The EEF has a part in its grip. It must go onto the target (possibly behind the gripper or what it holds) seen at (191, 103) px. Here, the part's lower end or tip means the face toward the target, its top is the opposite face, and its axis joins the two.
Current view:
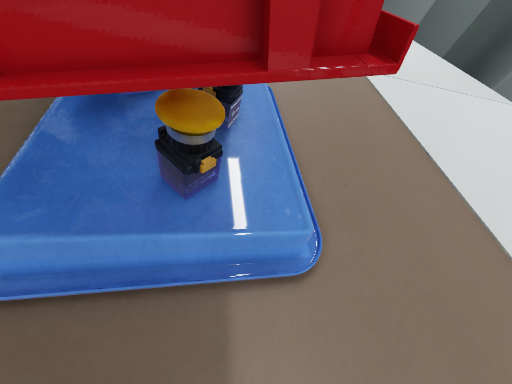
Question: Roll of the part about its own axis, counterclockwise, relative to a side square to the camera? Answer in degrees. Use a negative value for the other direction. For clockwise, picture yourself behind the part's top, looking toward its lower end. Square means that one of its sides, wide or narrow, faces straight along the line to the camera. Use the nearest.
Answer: -8
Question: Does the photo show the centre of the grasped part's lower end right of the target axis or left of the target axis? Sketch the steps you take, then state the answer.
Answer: Lower end at (184, 35), target at (191, 103)
Gap along the axis ≈ 33.7 mm
Pushed straight on, it lands at (185, 102)
Its miss has a component of 6.1 px left
Scale that way ≈ 1.82 px/mm
Offset = 6.1 / 1.82 = 3.4 mm
Answer: left
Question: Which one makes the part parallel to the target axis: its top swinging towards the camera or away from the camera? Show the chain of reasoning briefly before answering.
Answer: If it were straight, the part would be seen about 71° from end-on
It's seen about 77° from end-on
Its top leans 77 - 71 = 6° away from the camera, so its lower end points towards the camera
Answer: towards
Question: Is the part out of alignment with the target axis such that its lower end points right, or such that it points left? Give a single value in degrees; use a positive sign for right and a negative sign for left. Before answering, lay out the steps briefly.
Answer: Lower end at (184, 35)
10 mm back along its center line: (178, 6)
If it were straight, that would be at (183, 7)
The difference has a component of 5.9 px left
At about 2.58 px/mm, that's 5.9 / 2.58 = 2.3 mm
Its top leans asin(2.3 / 10) = 13° that way, so its lower end points right
Answer: 13
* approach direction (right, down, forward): [-0.24, 0.59, 0.77]
